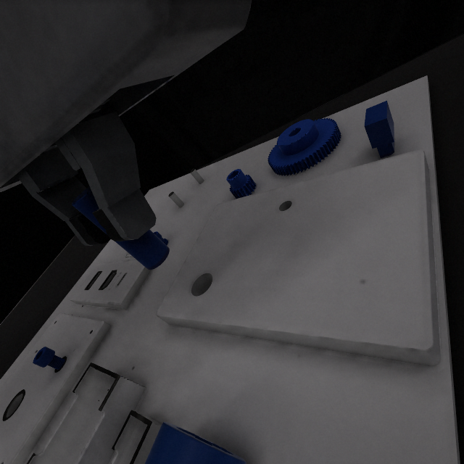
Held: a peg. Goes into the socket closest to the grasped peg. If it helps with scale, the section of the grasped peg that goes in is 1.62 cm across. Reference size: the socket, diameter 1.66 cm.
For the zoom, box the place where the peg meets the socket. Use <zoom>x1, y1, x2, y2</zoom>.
<zoom>90, 170, 270, 350</zoom>
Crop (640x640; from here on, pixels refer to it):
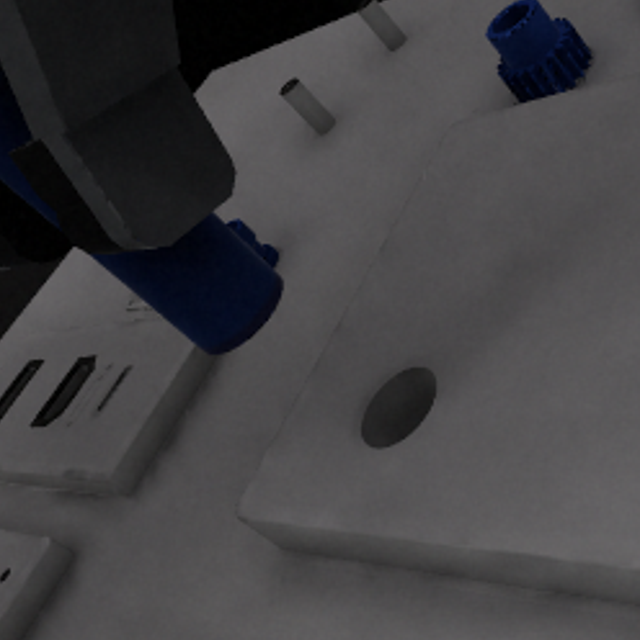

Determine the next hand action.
Shift the peg 5.2 mm up in the image and 3.0 mm farther from the camera. Then slide it straight in.

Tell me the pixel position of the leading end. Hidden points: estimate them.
(244, 315)

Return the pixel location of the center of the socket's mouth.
(398, 406)

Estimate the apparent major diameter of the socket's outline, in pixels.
97 px

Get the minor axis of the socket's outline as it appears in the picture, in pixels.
53 px

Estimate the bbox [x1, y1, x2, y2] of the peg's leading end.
[204, 275, 285, 357]

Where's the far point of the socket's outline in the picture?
(378, 389)

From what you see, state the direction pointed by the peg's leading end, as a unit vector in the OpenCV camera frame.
[0.54, 0.67, 0.51]

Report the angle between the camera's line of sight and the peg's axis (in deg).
66°

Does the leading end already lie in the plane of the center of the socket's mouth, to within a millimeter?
no

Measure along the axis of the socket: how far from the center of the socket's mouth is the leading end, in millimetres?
35.0 mm

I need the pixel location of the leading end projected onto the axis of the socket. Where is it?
(261, 285)

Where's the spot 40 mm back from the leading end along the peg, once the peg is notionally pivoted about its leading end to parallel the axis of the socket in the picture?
(36, 137)

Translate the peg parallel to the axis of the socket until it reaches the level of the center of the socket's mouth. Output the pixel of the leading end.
(385, 435)

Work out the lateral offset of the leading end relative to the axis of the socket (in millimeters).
6.0 mm
